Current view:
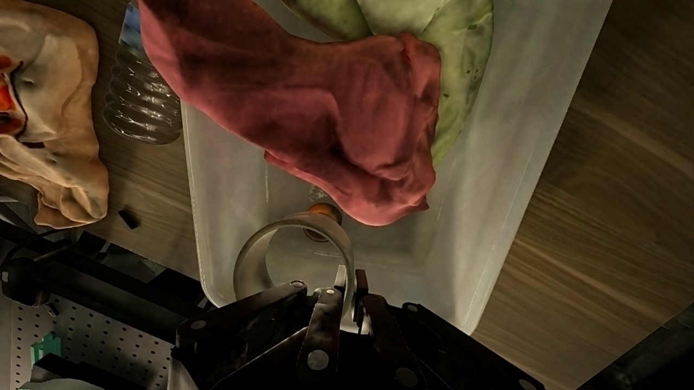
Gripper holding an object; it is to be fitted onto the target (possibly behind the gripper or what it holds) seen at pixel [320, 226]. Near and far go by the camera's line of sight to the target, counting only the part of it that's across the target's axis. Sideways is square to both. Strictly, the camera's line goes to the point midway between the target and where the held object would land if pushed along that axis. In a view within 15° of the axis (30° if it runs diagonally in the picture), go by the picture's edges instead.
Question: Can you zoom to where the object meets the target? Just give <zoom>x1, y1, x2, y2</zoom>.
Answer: <zoom>240, 170, 410, 340</zoom>
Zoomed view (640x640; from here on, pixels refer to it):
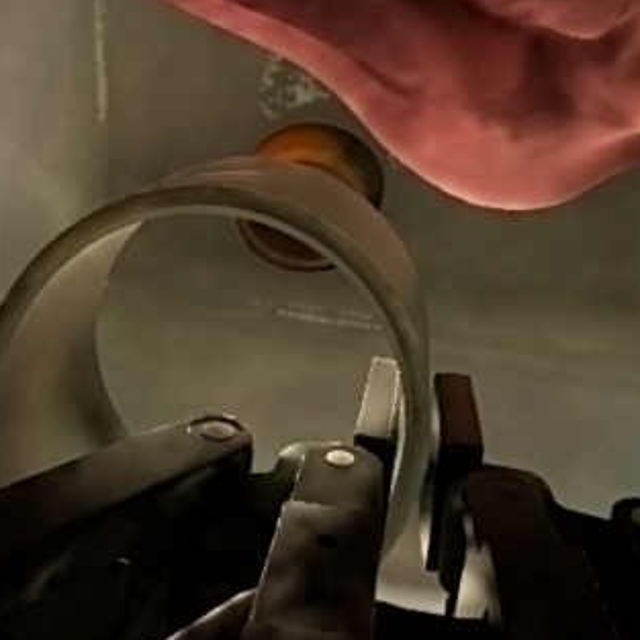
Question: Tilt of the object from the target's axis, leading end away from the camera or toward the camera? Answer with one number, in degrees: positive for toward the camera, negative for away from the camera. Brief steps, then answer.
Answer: Leading end at (251, 336)
30 mm back along its center line: (220, 387)
If it were straight, that would be at (215, 422)
The difference has a component of 31.2 px toward the camera
At about 4.04 px/mm, that's 31.2 / 4.04 = 7.7 mm
Its rear end leans asin(7.7 / 30) = 15° that way, so its leading end points away from the camera
Final answer: -15
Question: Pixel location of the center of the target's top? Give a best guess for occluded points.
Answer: (303, 212)
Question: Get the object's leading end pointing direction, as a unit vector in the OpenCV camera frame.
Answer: [0.02, -0.04, 1.00]
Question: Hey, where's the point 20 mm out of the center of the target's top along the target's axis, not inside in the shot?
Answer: (291, 242)
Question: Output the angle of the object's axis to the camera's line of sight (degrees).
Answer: 22
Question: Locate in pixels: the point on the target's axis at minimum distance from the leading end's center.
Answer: (252, 335)
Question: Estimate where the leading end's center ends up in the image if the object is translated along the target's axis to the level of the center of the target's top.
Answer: (302, 213)
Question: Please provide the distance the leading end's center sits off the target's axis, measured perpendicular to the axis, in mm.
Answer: 0.4
